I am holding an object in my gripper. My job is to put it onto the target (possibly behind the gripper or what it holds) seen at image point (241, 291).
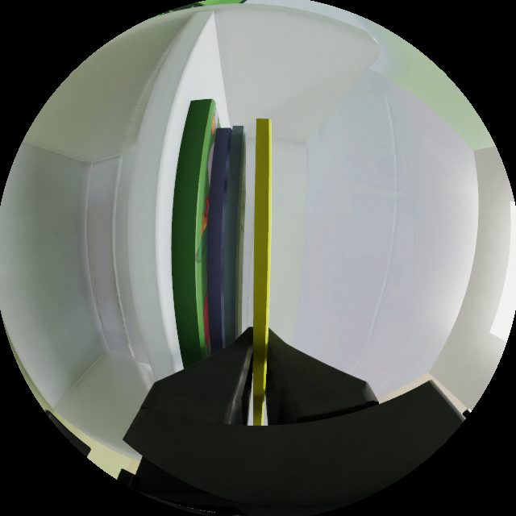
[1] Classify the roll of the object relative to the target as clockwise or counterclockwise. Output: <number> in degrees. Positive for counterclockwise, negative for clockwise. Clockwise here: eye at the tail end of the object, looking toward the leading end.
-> 0
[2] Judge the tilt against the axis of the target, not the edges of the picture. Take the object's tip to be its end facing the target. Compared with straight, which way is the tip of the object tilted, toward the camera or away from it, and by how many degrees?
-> Away from the camera, 4°
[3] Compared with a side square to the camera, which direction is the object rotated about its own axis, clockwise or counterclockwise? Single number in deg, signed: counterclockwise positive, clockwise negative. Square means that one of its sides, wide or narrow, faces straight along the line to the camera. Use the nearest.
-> 25
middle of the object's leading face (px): [254, 313]
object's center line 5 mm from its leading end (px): [260, 313]
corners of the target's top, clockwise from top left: [247, 125], [241, 434], [241, 340], [245, 193]
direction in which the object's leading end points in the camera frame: [-1.00, -0.01, -0.01]
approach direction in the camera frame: [-1.00, -0.03, -0.07]
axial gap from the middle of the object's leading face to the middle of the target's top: 11.3 mm
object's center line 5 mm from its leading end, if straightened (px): [260, 313]
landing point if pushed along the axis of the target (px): [241, 313]
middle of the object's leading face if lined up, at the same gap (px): [255, 291]
